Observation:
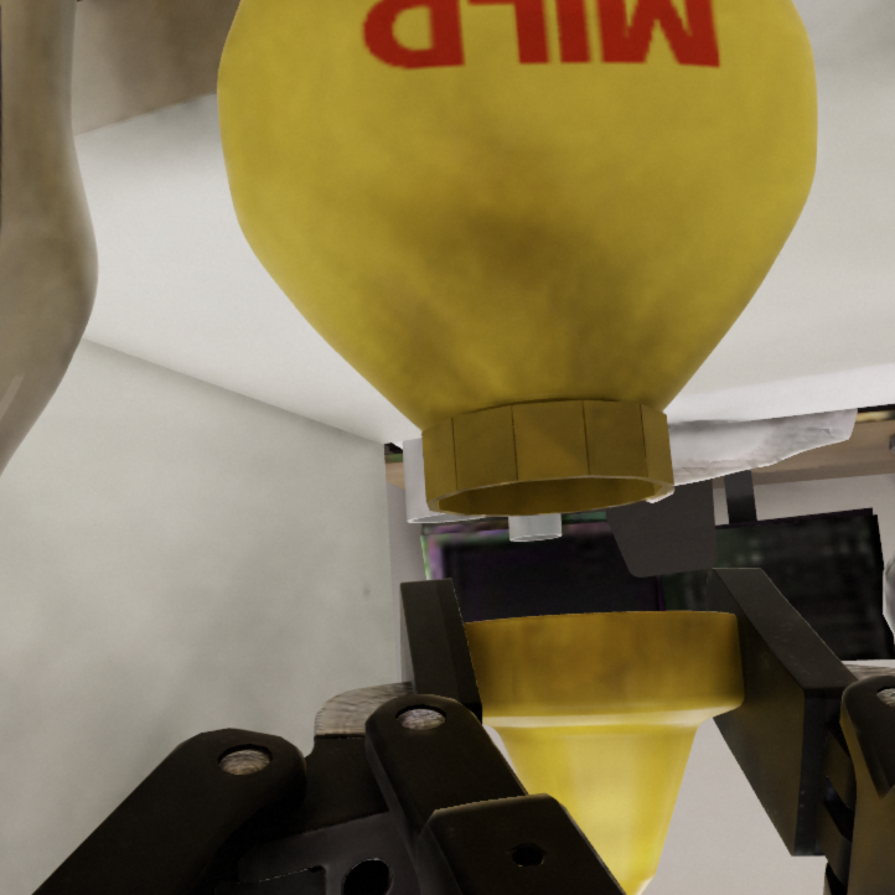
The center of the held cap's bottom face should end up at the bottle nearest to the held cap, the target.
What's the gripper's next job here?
Move the held cap 3.9 mm left and 7.8 mm to the near side. Then push it straight on.

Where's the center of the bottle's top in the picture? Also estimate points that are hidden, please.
[547, 498]

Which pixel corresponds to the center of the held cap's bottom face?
[588, 622]

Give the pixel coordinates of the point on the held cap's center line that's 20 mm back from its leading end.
[600, 776]

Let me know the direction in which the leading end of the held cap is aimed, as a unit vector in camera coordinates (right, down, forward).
[-0.03, -0.97, 0.22]

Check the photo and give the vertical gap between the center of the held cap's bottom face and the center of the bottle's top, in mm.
16.0

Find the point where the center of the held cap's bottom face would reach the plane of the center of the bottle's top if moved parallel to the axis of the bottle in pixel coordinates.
[577, 504]

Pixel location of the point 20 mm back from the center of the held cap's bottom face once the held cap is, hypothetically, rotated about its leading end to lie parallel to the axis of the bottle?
[603, 776]
